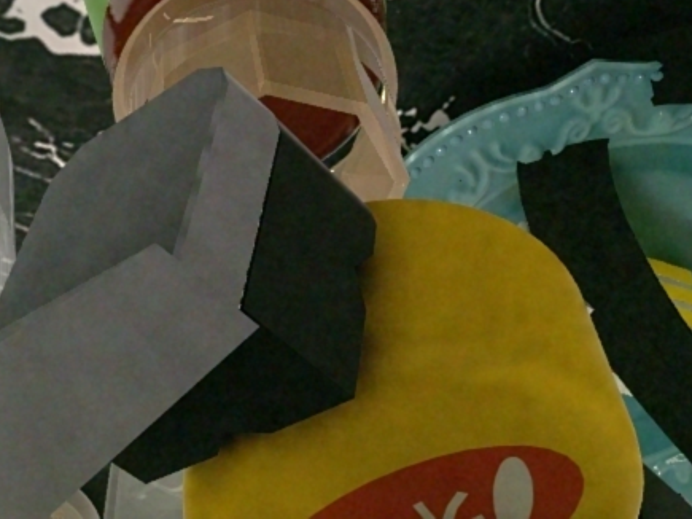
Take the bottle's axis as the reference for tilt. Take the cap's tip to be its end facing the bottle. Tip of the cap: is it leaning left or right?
Right.
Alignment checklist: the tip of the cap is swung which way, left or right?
right
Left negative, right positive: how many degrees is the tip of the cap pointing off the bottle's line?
4°
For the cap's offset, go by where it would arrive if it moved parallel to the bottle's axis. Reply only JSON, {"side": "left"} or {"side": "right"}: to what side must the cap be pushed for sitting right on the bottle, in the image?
{"side": "left"}
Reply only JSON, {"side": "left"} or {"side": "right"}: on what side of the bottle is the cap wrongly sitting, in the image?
{"side": "right"}
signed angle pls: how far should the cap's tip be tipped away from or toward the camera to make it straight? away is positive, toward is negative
-2°
